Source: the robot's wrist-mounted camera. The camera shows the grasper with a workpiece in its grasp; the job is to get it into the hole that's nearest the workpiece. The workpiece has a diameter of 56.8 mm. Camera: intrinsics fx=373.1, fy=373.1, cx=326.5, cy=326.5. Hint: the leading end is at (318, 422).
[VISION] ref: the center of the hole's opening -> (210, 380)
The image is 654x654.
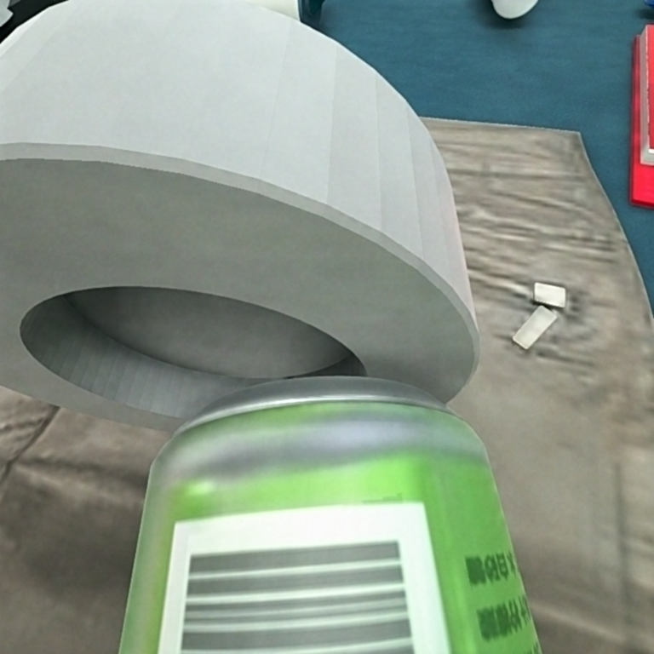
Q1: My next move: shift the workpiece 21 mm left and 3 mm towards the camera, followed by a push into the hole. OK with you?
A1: Not yet. Swing the workpiece's rear end 6° left, pivoting on its leading end. Then make that move, and slide it straight in.
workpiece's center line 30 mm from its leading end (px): (328, 617)
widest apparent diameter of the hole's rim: 351 px
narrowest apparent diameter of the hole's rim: 126 px
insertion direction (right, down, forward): [0.04, -0.86, 0.50]
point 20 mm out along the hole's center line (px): (184, 499)
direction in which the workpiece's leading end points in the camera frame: [-0.06, -0.86, 0.51]
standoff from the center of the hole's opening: 5 mm
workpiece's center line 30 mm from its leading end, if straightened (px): (307, 617)
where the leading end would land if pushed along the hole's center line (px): (320, 398)
